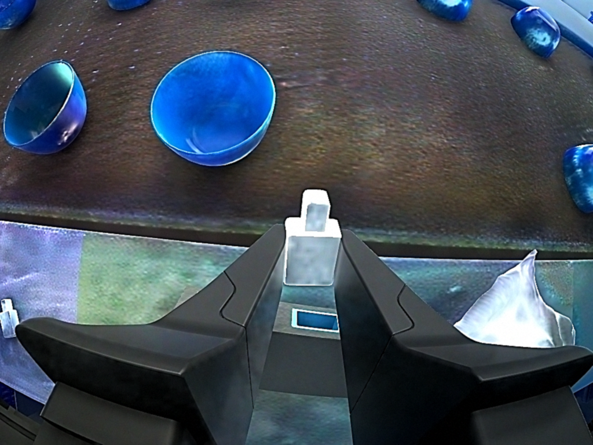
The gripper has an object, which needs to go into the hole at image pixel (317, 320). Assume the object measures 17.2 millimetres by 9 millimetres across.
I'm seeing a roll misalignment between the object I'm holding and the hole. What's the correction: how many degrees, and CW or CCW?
5° CW
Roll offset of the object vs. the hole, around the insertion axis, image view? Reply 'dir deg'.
ccw 5
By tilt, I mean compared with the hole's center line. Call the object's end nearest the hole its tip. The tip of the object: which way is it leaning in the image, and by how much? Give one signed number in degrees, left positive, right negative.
-3°
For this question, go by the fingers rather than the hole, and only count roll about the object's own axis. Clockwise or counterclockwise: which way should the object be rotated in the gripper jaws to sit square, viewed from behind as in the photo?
Clockwise
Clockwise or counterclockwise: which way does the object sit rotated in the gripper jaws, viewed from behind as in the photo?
Counterclockwise
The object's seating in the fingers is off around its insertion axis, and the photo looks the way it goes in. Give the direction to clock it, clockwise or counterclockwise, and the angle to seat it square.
clockwise, 5°
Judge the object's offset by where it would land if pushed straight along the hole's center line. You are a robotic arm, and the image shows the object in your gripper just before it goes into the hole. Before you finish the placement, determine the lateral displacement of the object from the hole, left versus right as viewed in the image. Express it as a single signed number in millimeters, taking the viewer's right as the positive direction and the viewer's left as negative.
-8.0 mm
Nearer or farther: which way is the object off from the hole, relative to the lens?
Nearer
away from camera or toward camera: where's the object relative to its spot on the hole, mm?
toward camera, 13.3 mm
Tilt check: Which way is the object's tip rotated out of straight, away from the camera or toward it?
The tip is rotated 11° away from the camera.
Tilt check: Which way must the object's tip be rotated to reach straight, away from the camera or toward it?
The tip must be rotated 11° toward the camera.
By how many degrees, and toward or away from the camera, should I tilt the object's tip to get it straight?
11 degrees, toward the camera.
